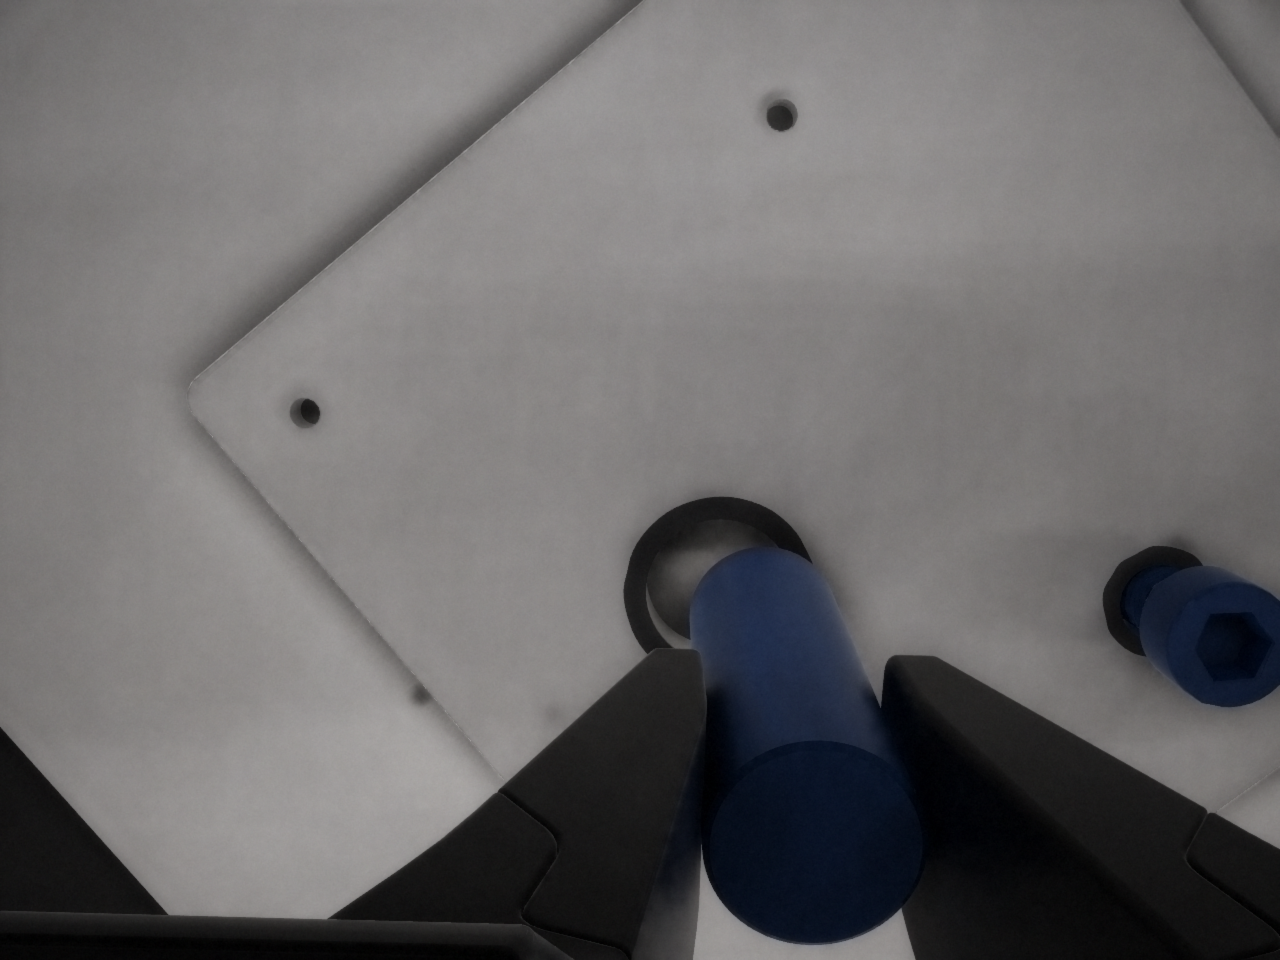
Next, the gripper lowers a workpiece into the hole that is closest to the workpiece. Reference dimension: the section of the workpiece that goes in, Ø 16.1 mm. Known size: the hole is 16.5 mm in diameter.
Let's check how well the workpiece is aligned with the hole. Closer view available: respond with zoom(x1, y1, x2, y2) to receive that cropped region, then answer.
zoom(460, 350, 1010, 900)
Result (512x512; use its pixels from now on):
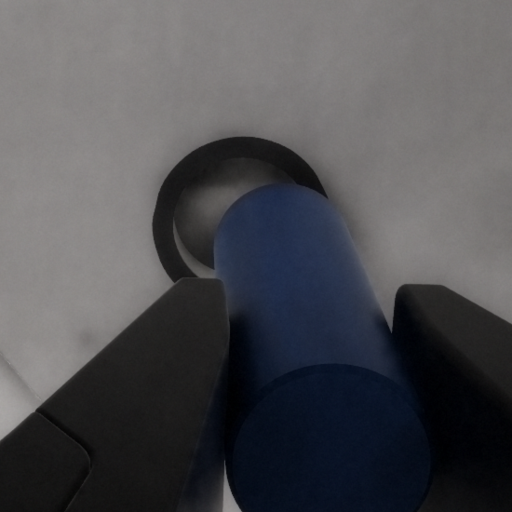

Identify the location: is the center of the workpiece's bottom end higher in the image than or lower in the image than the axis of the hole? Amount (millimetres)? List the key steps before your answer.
Leading end at [281, 247], hole at [241, 225]
Gap along the axis ≈ 3.9 mm
Pushed straight in, it lands at [278, 238]
Its miss has a component of 13.2 px down in the image
Scale that way ≈ 8.05 px/mm
Offset = 13.2 / 8.05 = 1.6 mm
Final answer: 1.6 mm lower

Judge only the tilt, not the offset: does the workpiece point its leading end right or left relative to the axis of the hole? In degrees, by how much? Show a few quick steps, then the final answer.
Leading end at [281, 247]
50 mm back along its center line: [336, 460]
If it were straight, that would be at [333, 410]
The difference has a component of 4.4 px right
At about 13.22 px/mm, that's 4.4 / 13.22 = 0.3 mm
Its tail end leans asin(0.3 / 50) = 0° that way
Final answer: 0°

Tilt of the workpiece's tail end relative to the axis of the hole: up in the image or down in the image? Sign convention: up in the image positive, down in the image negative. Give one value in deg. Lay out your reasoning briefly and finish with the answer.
Leading end at [281, 247]
50 mm back along its center line: [336, 460]
If it were straight, that would be at [333, 410]
The difference has a component of 51.0 px down in the image
At about 12.56 px/mm, that's 51.0 / 12.56 = 4.1 mm
Its tail end leans asin(4.1 / 50) = 5° that way, so its leading end points up in the image
Final answer: -5
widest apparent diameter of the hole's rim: 138 px
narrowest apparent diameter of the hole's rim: 133 px
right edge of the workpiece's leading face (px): [349, 247]
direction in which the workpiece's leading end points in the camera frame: [0.01, -0.22, 0.98]
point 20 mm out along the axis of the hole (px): [250, 269]
